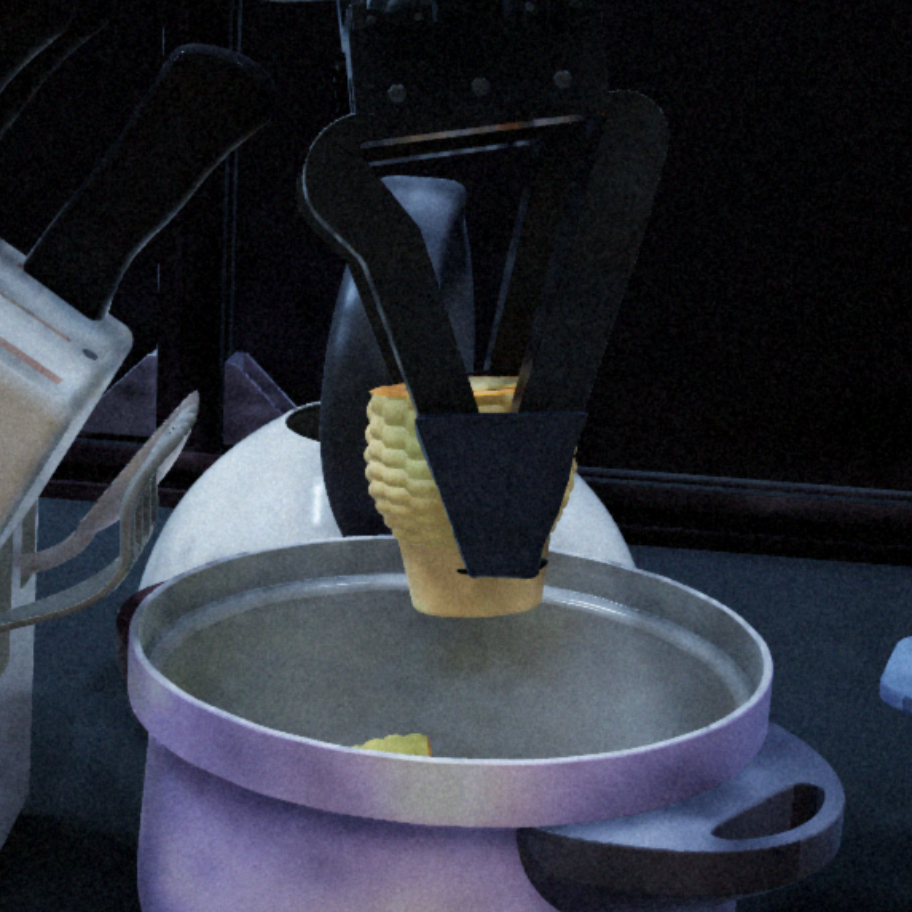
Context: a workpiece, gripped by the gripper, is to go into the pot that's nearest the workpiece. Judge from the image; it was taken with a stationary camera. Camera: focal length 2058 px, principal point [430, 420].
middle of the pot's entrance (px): [451, 637]
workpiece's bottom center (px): [477, 605]
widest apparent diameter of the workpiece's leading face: 131 px
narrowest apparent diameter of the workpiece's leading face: 26 px
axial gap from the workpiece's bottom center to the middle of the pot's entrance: 0.0076 m
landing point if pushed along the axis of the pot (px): [475, 646]
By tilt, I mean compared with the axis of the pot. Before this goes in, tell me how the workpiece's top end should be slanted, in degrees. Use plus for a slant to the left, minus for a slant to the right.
-6°
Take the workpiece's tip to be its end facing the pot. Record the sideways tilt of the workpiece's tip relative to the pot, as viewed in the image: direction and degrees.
Right, 6°
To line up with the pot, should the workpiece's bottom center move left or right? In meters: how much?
left, 0.0043 m
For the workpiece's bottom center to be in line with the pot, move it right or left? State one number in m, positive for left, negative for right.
0.0043
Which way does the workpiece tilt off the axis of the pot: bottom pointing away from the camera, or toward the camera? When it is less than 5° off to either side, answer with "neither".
toward
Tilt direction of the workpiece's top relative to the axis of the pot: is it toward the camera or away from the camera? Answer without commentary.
away
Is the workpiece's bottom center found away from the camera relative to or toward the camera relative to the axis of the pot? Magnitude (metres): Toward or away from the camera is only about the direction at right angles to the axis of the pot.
toward, 0.0039 m
